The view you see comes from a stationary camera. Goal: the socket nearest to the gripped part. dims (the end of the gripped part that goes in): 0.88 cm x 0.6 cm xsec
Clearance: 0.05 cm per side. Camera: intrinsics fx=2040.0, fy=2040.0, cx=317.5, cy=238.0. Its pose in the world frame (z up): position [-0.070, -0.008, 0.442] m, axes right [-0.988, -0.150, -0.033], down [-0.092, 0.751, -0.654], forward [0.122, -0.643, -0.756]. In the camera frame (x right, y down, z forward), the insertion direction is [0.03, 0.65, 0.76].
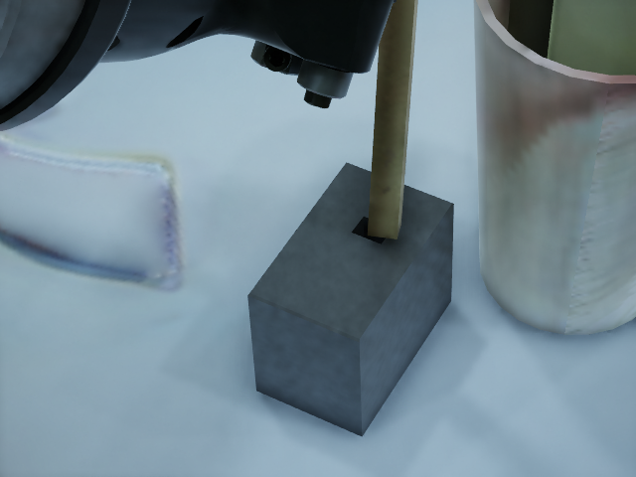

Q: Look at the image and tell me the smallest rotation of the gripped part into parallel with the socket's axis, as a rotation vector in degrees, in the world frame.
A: [-4, 3, 0]

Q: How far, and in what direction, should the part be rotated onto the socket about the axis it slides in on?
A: 19 degrees clockwise

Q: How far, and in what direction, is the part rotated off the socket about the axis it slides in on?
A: 19 degrees counterclockwise

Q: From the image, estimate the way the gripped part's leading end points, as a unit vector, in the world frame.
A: [0.04, 0.07, -1.00]

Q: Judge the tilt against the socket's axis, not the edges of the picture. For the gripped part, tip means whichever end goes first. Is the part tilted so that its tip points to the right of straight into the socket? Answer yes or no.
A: no

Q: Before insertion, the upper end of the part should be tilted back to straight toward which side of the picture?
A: Left

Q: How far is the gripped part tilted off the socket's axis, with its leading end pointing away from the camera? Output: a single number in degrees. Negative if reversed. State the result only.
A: -4

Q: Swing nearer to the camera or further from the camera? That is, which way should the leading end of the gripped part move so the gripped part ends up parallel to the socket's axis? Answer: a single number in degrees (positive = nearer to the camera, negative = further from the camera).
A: -4

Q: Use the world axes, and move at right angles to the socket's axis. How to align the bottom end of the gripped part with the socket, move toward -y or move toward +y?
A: -y

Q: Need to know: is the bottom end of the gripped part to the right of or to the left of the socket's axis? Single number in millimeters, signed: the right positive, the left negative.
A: +3

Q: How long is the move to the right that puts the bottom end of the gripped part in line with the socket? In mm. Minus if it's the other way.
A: -3

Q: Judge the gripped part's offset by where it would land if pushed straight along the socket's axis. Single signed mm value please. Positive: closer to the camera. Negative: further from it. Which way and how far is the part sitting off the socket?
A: 2

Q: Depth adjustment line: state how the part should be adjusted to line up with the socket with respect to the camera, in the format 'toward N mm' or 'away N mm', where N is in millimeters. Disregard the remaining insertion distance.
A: away 2 mm
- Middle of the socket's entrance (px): (372, 230)
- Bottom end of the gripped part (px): (384, 230)
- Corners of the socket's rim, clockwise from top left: (363, 215), (393, 227), (381, 244), (351, 232)
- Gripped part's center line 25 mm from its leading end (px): (388, 166)
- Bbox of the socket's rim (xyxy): [351, 215, 393, 244]
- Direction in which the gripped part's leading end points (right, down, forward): [-0.02, 0.70, 0.71]
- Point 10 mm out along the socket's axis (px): (371, 206)
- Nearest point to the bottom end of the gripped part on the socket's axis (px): (372, 225)
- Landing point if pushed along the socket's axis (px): (384, 235)
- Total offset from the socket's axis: 4 mm
